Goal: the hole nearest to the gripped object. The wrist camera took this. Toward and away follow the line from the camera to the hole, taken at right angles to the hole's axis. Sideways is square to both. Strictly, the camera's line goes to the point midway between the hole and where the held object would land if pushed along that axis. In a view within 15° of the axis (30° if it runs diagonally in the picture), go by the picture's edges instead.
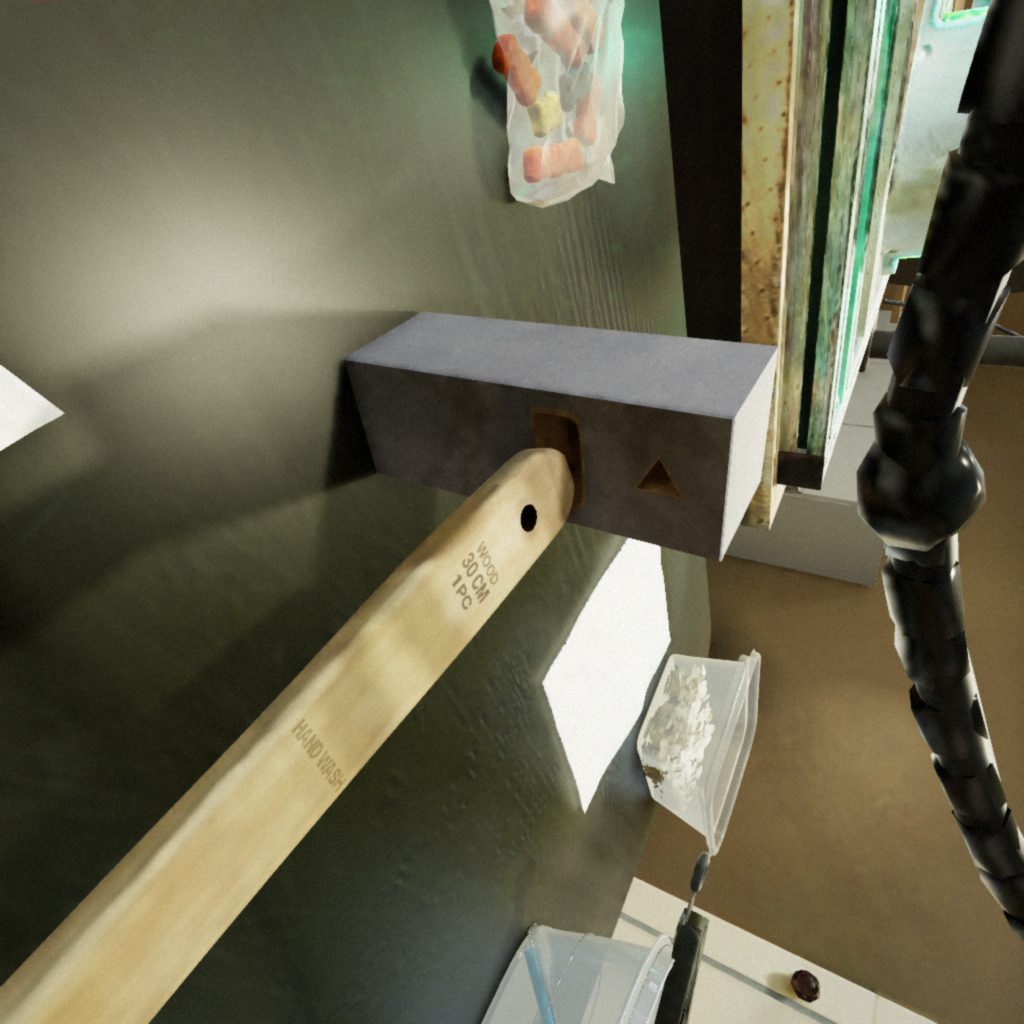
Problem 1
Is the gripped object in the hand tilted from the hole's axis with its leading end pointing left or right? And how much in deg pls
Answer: 1 degree left
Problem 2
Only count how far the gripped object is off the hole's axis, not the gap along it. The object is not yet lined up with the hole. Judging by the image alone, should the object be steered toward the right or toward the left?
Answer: Toward the left
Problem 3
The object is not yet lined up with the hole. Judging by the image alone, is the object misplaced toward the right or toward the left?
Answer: Toward the right
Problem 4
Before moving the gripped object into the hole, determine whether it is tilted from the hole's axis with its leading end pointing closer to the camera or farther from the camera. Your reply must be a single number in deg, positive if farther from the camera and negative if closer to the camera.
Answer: -1
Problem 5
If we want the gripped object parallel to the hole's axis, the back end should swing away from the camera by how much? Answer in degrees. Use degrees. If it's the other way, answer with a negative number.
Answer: -1
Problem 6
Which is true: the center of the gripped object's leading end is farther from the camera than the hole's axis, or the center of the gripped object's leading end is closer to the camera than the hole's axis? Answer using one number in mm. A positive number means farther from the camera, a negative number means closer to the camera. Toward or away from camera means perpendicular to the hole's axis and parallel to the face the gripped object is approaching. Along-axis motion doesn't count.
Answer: -2.7
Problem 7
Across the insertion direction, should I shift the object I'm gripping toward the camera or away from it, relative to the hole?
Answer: I should shift it away from the camera.
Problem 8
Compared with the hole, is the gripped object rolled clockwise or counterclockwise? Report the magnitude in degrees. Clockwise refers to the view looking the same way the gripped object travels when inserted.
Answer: 13 degrees counterclockwise
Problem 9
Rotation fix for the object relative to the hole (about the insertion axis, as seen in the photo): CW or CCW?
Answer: CW
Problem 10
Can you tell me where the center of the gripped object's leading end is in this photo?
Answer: (559, 468)
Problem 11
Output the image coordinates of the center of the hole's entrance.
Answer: (558, 460)
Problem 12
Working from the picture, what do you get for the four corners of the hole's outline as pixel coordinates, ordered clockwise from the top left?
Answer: (532, 411), (578, 419), (584, 506), (541, 496)
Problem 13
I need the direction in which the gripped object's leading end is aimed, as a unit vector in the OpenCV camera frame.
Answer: [0.50, -0.57, 0.65]
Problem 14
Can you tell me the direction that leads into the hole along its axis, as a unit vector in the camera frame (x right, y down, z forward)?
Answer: [0.51, -0.56, 0.65]
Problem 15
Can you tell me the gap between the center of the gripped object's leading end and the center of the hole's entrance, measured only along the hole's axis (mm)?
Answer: 5.1
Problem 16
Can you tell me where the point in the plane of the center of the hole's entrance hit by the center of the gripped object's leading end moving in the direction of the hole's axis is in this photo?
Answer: (568, 458)
